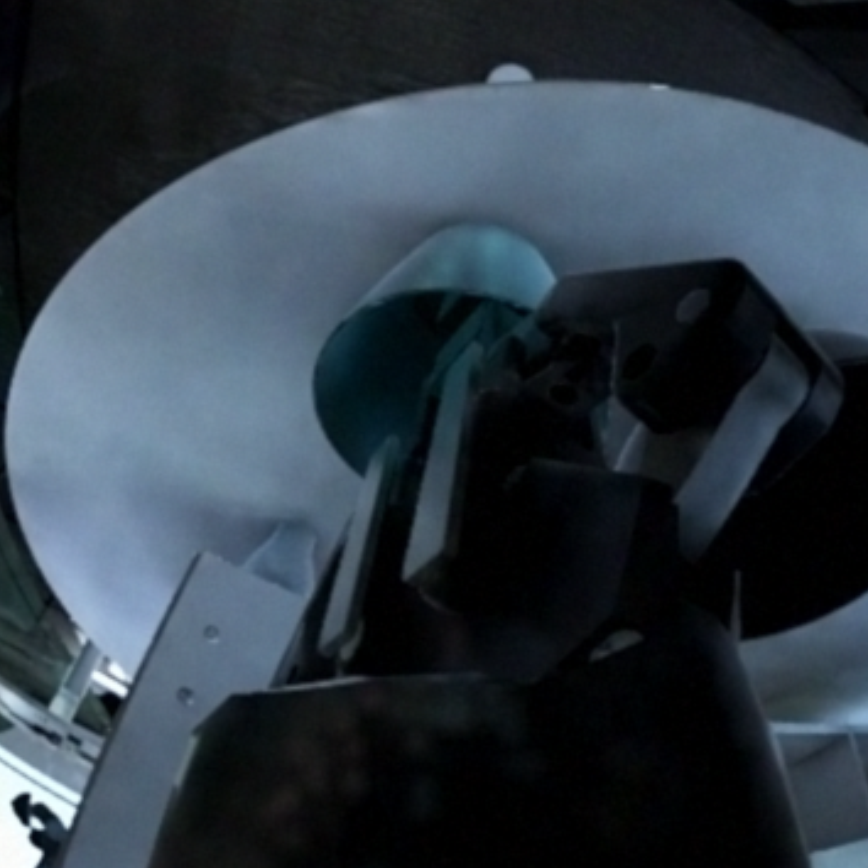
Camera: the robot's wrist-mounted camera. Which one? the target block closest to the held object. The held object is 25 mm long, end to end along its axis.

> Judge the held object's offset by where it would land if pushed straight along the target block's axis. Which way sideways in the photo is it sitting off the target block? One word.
right
